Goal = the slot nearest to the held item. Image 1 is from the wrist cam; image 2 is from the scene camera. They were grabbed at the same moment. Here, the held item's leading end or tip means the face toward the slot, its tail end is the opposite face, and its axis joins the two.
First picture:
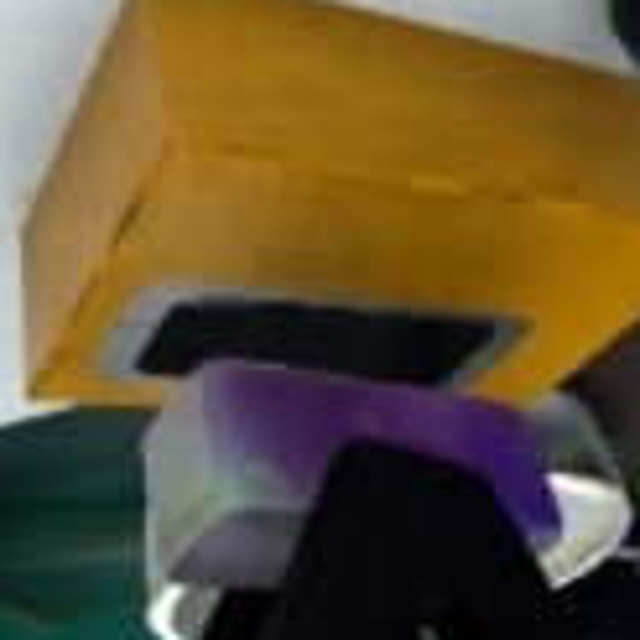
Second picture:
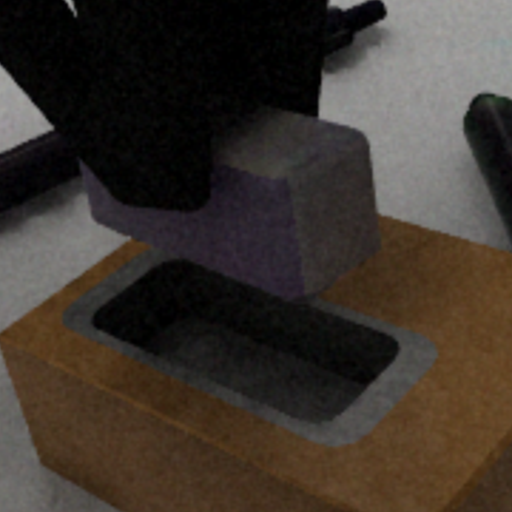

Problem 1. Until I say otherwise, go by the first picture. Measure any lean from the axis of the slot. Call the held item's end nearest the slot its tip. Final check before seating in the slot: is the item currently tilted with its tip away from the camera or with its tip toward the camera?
It is tilted with its tip 6° away from the camera.

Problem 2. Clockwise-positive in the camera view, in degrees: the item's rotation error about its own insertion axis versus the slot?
4°

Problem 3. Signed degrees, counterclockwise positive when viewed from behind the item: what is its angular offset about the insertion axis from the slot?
-4

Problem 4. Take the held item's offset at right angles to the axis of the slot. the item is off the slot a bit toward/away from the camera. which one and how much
toward, 4.5 mm

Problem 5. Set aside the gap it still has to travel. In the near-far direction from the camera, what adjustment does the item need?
Move it farther from the camera.
